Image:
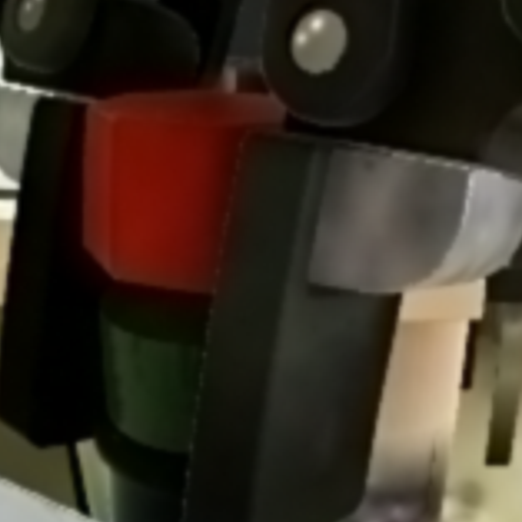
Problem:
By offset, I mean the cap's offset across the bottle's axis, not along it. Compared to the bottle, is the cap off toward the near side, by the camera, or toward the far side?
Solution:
Toward the far side, 2.0 mm.

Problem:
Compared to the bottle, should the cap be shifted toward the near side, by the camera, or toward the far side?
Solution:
Toward the near side, 2.0 mm.

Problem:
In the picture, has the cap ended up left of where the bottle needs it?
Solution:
No
